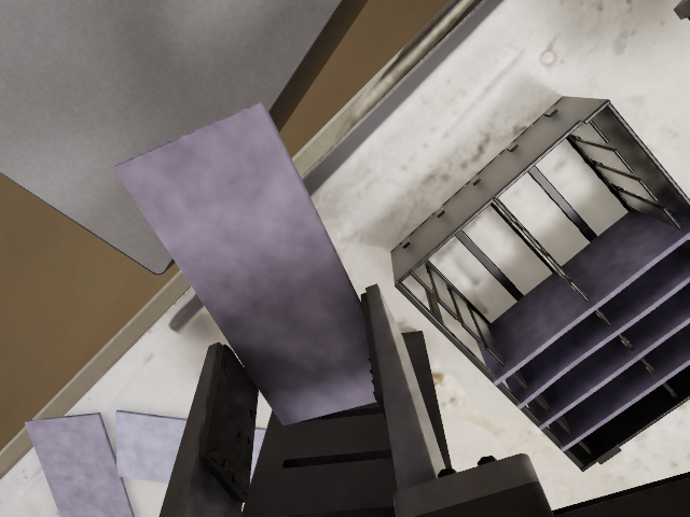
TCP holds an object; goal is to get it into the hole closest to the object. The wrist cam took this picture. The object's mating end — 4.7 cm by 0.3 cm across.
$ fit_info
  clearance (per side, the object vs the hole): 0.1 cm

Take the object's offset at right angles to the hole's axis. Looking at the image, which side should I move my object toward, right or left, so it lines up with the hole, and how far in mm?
Left, 1.4 mm

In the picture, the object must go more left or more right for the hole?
More left

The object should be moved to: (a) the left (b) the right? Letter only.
a

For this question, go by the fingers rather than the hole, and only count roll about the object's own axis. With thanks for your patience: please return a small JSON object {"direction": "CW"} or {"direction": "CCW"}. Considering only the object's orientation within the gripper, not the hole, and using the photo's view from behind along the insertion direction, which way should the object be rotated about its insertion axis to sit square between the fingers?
{"direction": "CCW"}

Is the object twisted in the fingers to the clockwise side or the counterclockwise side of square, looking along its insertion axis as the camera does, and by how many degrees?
the clockwise side, 5.8 degrees

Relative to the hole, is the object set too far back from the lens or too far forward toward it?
Too far forward toward the lens, 3.3 mm.

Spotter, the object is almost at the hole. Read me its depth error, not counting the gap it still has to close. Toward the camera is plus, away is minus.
+3.3 mm

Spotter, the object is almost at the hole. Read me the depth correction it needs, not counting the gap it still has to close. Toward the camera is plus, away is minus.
-3.3 mm

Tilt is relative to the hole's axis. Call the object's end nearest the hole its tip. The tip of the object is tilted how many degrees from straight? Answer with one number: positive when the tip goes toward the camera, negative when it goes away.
-7.9°

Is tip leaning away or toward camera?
away

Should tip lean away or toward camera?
toward

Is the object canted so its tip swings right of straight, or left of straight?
Right

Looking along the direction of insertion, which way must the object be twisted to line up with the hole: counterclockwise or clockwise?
counterclockwise

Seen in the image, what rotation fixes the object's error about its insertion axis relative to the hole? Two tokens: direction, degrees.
anticlockwise 4.7

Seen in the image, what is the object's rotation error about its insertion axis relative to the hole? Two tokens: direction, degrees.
clockwise 4.7
